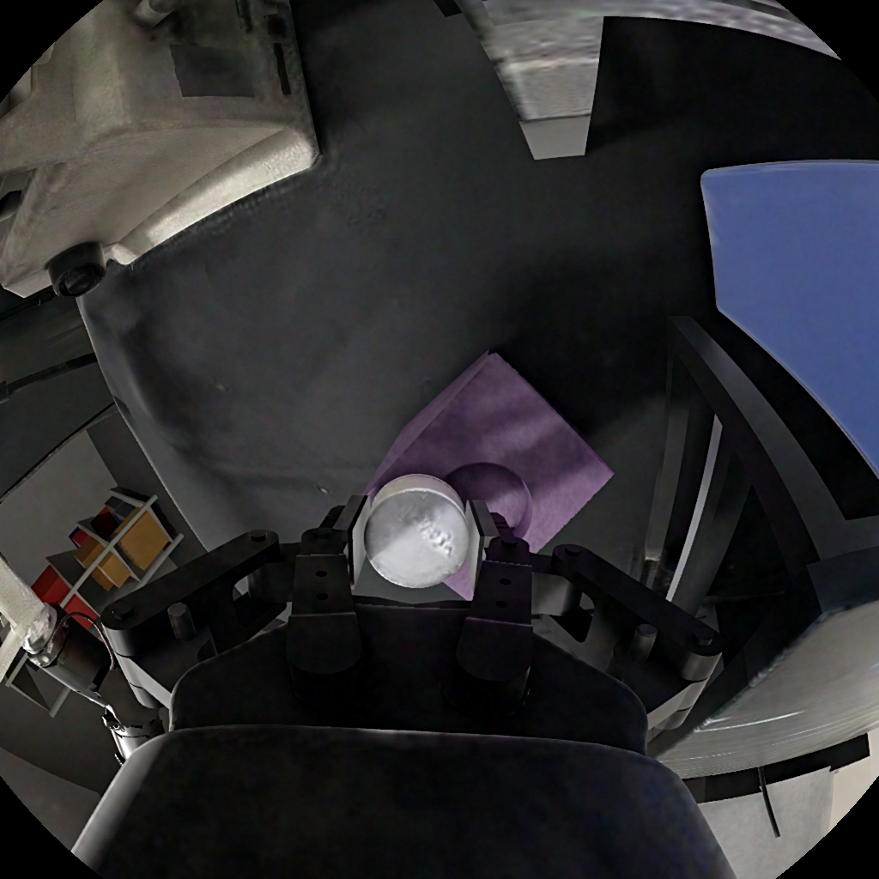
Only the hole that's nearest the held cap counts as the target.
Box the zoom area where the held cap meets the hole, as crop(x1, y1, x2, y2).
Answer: crop(250, 420, 580, 750)
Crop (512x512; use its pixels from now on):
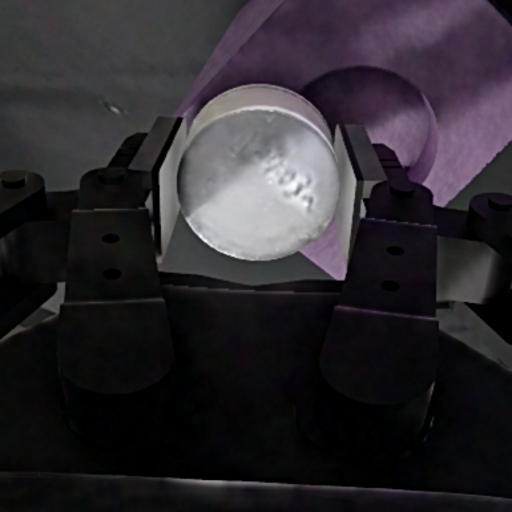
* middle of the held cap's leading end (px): (259, 157)
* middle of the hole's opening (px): (357, 145)
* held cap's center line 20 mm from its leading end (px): (259, 183)
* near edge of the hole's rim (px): (356, 65)
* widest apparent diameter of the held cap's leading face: 150 px
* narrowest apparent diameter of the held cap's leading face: 140 px
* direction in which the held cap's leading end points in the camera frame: [-0.05, -0.11, 0.99]
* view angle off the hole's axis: 22°
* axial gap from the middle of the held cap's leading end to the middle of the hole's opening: 0.36 cm
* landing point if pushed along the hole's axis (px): (260, 152)
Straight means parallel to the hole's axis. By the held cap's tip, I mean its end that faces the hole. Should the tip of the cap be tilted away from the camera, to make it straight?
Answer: No
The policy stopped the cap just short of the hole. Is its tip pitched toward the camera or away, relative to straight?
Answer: Its tip is pitched away from the camera.
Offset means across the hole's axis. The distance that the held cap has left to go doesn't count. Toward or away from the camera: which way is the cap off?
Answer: Away from the camera
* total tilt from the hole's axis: 5°
